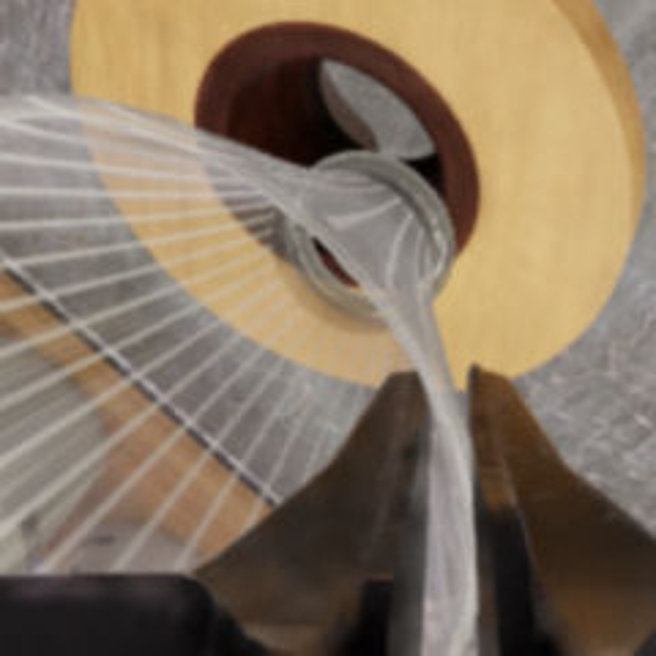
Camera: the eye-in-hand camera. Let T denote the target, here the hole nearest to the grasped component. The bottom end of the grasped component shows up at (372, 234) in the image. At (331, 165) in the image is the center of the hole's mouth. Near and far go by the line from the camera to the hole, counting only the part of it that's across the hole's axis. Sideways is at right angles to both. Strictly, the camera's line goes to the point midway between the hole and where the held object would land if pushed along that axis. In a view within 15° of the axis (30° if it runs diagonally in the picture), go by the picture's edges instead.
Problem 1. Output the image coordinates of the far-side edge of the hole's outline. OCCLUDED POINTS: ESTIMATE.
(284, 232)
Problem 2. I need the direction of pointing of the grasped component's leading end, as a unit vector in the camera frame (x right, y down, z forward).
[0.35, -0.36, 0.86]
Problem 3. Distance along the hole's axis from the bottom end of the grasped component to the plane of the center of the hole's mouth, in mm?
13 mm
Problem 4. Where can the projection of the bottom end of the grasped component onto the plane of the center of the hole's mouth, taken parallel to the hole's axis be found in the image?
(398, 196)
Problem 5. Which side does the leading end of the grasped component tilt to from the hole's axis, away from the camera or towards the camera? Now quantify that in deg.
11.1° away
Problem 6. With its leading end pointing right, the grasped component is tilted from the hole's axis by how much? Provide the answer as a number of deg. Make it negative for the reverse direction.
7.5
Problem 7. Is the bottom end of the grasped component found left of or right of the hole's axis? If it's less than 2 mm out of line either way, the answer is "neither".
right
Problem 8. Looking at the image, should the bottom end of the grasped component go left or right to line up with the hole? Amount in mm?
14 mm left
